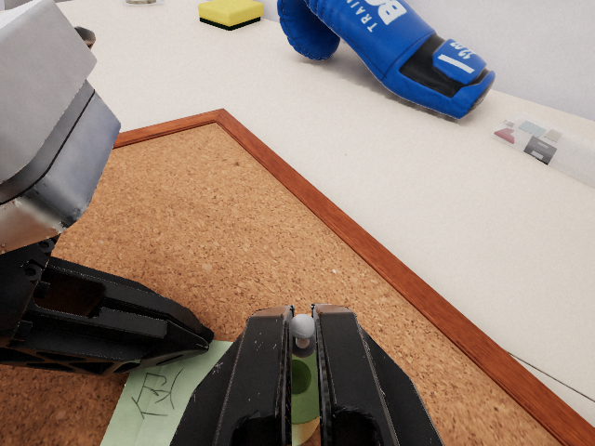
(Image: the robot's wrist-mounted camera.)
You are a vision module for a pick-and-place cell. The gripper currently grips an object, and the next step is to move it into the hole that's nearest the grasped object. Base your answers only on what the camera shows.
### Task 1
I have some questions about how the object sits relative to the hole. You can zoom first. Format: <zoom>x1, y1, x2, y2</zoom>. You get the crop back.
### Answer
<zoom>250, 300, 370, 420</zoom>
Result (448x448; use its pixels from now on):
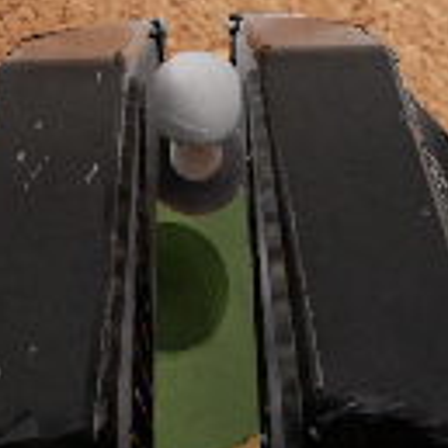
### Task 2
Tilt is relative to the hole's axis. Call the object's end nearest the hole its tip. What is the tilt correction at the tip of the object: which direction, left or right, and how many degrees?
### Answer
Left, 5°
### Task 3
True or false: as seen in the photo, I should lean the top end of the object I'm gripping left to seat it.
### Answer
False
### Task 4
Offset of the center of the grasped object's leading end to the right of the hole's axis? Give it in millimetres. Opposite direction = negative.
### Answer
0.8
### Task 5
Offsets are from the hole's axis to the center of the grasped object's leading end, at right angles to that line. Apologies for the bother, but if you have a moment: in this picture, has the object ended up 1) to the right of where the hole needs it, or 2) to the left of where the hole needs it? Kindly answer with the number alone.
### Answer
1
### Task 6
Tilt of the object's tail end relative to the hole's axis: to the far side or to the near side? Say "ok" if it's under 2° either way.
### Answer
near side
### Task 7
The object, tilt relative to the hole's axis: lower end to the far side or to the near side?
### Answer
far side
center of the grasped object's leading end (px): (193, 220)
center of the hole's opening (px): (167, 284)
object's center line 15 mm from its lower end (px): (195, 145)
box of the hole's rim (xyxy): [105, 221, 229, 352]
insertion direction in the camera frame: [-0.09, 0.69, 0.71]
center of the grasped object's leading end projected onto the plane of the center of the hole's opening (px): (175, 287)
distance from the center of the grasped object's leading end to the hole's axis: 0.8 mm
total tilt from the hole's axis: 5°
